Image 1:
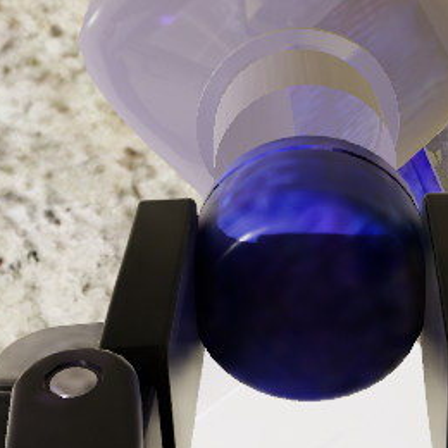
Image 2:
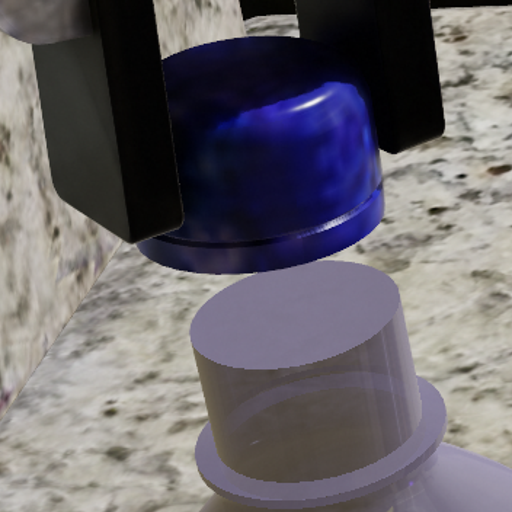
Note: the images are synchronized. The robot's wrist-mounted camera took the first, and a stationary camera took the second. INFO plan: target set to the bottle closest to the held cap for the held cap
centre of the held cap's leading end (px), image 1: (308, 238)
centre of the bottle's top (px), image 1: (305, 171)
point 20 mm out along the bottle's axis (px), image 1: (317, 236)
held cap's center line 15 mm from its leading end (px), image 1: (307, 296)
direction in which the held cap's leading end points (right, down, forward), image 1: [0.09, -0.50, 0.86]
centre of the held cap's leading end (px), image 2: (259, 221)
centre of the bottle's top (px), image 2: (294, 313)
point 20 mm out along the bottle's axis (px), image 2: (261, 167)
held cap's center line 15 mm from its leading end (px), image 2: (243, 106)
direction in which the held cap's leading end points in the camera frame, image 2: [0.11, 0.88, 0.46]
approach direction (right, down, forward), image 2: [0.17, 0.84, 0.51]
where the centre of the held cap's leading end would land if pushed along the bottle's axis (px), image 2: (277, 298)
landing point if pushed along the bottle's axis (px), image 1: (303, 203)

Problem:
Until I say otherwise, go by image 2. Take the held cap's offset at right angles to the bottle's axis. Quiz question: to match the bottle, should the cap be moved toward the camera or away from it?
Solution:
Toward it

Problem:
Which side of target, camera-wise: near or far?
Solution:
Far.

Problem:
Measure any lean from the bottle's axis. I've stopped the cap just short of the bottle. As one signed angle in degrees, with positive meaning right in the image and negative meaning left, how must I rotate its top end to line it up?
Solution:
-4.3°

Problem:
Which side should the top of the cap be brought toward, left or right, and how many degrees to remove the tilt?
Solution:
Left, 4.3°

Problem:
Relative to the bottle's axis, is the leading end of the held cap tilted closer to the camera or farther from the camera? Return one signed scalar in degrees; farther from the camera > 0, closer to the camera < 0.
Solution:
-3.4
